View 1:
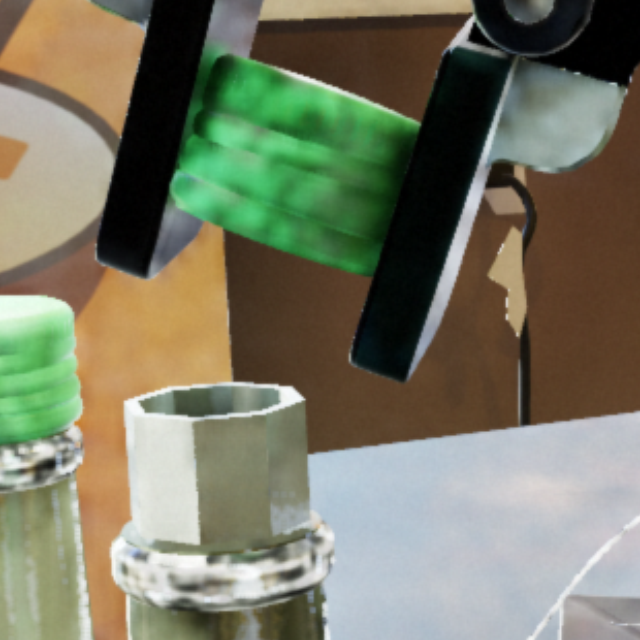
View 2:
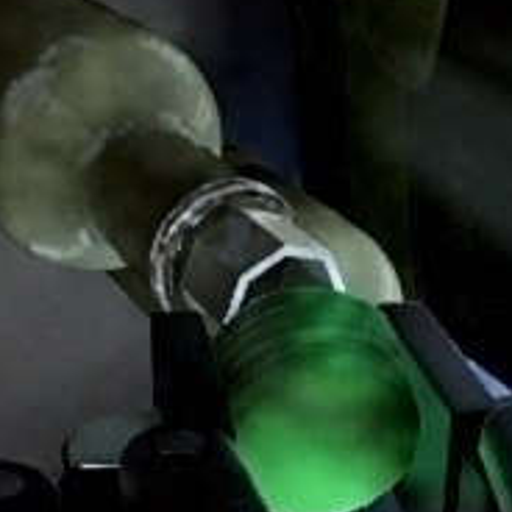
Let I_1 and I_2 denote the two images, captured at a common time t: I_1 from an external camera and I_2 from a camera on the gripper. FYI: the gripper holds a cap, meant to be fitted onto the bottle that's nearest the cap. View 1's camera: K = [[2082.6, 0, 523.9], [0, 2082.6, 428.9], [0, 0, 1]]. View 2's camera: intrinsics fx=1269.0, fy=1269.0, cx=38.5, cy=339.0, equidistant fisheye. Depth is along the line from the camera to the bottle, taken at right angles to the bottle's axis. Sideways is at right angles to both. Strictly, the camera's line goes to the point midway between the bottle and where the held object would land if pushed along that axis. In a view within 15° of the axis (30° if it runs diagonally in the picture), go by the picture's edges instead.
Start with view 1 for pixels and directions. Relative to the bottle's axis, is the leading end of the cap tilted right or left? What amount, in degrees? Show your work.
Leading end at [277, 241]
10 mm back along its center line: [307, 154]
If it were straight, that would be at [272, 148]
The difference has a component of 35.4 px right
At about 9.35 px/mm, that's 35.4 / 9.35 = 3.8 mm
Its back end leans asin(3.8 / 10) = 22° that way, so its leading end points left
=> 22° left

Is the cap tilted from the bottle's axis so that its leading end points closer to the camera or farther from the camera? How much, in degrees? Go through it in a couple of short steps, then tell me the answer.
If it were straight, the cap would be seen about 83° from end-on
It's seen about 87° from end-on
Its back end leans 87 - 83 = 4° farther from the camera, so its leading end points closer to the camera
=> 4° closer

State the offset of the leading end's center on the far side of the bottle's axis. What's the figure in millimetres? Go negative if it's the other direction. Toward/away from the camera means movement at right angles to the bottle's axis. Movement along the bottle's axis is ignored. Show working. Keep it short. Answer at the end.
View 1: leading end at [277, 241], bottle at [213, 400]
View 2: leading end at [298, 359], bottle at [286, 308]
Let g be the gap along the axis, d the offset away from view 1's camera, and s the offset to the right in view 1
s ≈ 7.9 mm
In view 1 it looks 16.8 mm out along the axis: 0.98 g + 0.2 d = 16.8
In view 2 it looks 5.4 mm out along the axis: 0.67 g + 0.65 d - 0.35 s = 5.4
Solving: g = 18.5 mm, d = -6.5 mm
=> -6.5
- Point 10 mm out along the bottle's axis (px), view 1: [208, 313]
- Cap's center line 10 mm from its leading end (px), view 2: [311, 412]
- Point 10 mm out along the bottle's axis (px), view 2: [322, 341]
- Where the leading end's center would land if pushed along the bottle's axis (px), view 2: [230, 297]
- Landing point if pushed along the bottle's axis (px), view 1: [285, 408]

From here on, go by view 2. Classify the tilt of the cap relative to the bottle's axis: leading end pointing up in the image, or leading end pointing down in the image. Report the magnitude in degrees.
21° up

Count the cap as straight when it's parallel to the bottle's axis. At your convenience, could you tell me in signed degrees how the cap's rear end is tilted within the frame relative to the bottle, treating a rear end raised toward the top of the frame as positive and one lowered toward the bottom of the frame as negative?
-21°
